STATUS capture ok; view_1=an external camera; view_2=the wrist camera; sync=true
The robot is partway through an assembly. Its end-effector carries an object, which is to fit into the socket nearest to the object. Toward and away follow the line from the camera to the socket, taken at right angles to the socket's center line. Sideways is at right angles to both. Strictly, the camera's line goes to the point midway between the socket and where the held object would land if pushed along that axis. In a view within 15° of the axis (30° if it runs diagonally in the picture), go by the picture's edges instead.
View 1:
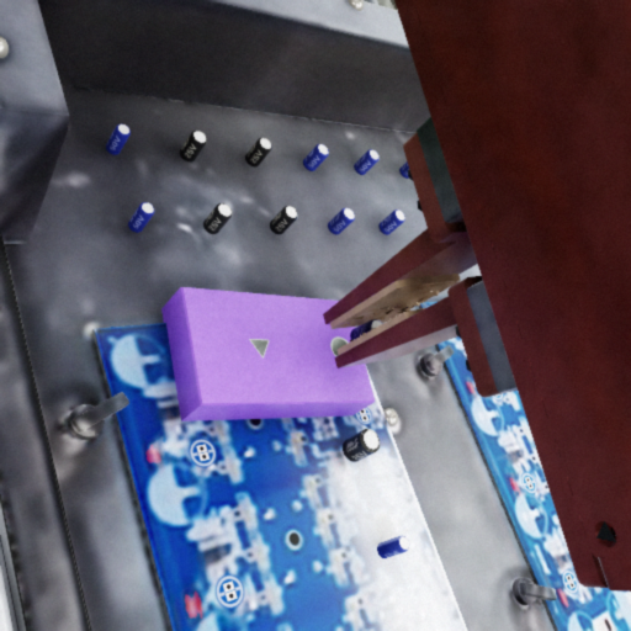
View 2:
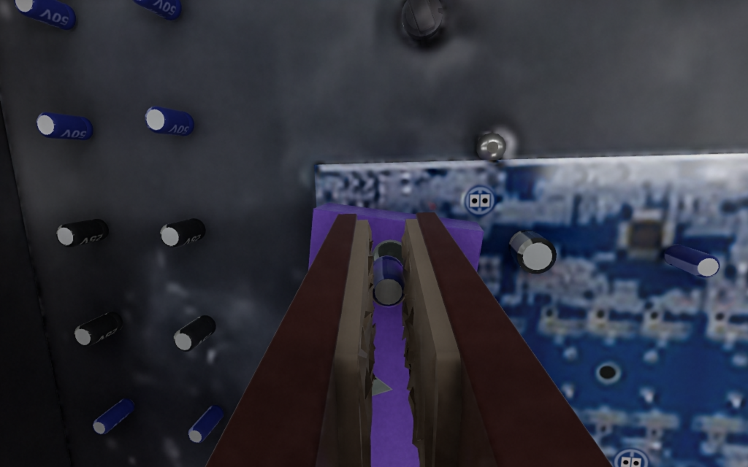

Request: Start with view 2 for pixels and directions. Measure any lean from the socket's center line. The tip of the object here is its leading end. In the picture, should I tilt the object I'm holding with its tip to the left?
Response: No
